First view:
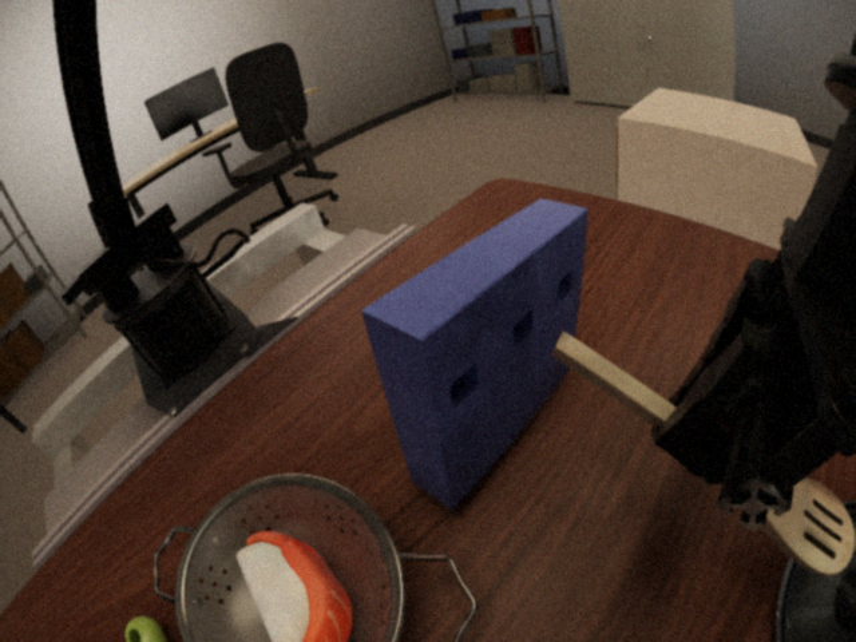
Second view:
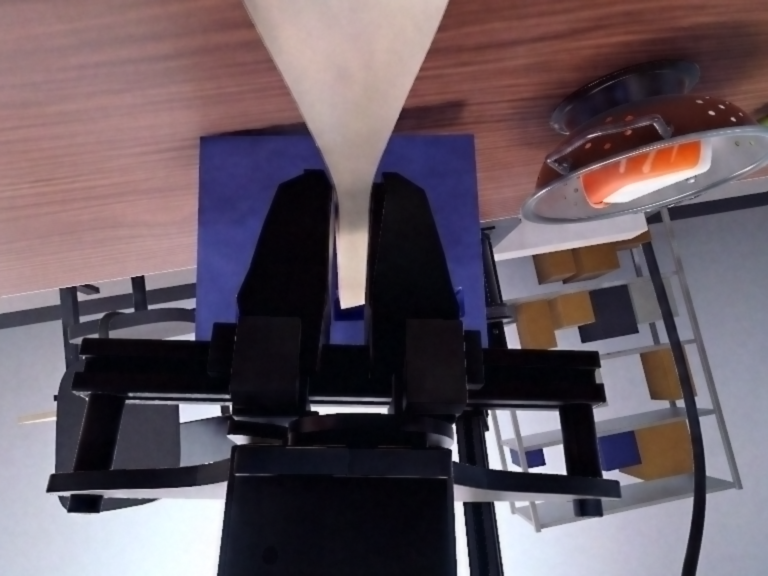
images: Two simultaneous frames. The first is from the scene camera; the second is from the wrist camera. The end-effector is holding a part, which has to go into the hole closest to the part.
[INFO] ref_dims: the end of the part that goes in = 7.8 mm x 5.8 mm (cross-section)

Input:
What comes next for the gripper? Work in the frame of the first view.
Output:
Swing the part's rear end 10° toward the top of the picture and 9° to the near side, pivoting on its leading end. Turn it 8° clockwise, as seen from its rear end. Then guide it straight in.
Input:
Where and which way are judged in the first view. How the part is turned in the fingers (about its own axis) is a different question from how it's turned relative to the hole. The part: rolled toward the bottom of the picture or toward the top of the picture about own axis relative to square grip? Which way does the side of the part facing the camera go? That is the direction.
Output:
down
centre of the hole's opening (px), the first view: [523, 328]
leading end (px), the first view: [556, 342]
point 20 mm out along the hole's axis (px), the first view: [575, 350]
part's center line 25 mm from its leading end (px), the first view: [619, 383]
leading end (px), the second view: [351, 299]
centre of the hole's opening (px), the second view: [351, 305]
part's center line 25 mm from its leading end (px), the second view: [350, 265]
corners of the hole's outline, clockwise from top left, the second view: [332, 290], [369, 289], [370, 320], [333, 321]
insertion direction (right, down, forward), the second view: [-0.06, 0.17, 0.98]
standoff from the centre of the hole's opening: 0.0128 m
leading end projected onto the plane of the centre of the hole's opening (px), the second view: [351, 305]
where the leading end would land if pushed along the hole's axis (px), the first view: [523, 328]
